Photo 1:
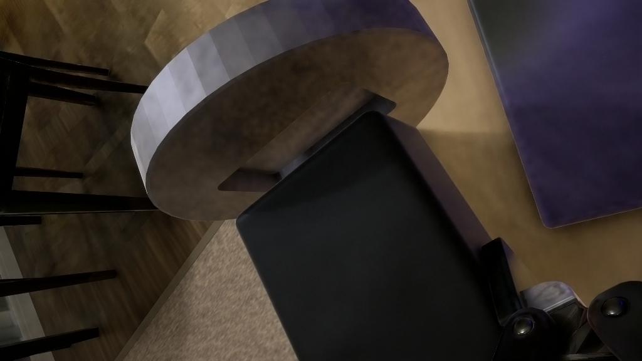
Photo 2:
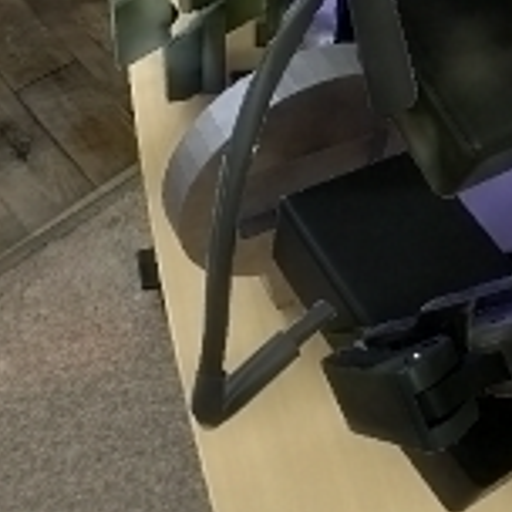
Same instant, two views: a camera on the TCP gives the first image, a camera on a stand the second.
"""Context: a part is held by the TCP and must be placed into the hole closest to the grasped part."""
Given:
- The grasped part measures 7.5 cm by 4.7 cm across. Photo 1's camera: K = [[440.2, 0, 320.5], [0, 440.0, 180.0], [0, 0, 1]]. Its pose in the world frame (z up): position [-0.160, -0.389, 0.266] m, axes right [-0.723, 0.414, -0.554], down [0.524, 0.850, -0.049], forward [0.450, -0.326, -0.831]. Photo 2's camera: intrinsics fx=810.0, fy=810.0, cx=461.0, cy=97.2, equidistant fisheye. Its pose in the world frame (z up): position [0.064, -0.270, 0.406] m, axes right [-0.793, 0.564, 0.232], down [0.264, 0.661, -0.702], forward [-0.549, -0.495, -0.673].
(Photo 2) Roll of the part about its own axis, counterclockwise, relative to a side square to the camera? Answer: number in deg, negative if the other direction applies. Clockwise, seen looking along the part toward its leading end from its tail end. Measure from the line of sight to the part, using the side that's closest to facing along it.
-29

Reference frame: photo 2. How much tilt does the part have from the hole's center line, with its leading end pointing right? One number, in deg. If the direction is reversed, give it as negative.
-1

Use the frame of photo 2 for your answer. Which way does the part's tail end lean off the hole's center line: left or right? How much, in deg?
right, 1 degree

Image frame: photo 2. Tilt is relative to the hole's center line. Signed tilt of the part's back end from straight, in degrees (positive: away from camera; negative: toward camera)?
+3°

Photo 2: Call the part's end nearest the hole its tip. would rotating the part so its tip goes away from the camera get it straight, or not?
yes

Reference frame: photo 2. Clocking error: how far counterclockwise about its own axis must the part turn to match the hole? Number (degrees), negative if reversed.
+3

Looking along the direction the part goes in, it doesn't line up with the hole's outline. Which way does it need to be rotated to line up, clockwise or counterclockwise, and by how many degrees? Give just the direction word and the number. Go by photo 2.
counterclockwise 3

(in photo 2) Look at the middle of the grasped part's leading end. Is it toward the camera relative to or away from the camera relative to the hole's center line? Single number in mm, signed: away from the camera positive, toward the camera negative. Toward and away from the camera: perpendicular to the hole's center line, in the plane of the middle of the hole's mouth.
-3

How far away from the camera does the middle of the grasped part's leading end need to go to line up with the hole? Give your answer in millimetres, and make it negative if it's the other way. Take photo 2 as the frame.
+3
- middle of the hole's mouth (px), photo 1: (307, 147)
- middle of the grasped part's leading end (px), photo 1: (323, 169)
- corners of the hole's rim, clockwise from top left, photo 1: (212, 190), (343, 79), (400, 104), (283, 192)
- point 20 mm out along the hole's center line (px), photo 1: (326, 185)
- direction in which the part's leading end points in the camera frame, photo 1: [-0.46, -0.83, 0.31]
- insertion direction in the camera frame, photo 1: [-0.41, -0.85, 0.33]
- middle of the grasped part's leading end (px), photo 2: (341, 197)
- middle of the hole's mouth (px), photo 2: (314, 184)
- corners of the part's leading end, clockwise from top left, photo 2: (278, 194), (415, 143), (394, 200), (268, 252)
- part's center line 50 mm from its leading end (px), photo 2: (402, 281)
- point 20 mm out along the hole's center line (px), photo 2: (334, 216)
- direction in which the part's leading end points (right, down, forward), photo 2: [-0.59, -0.68, 0.45]
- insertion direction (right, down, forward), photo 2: [-0.56, -0.66, 0.50]
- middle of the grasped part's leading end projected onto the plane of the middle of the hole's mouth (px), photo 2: (325, 173)
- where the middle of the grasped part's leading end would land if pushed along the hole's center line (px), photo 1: (308, 138)

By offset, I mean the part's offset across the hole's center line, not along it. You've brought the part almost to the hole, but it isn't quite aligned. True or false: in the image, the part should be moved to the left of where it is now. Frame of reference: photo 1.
True
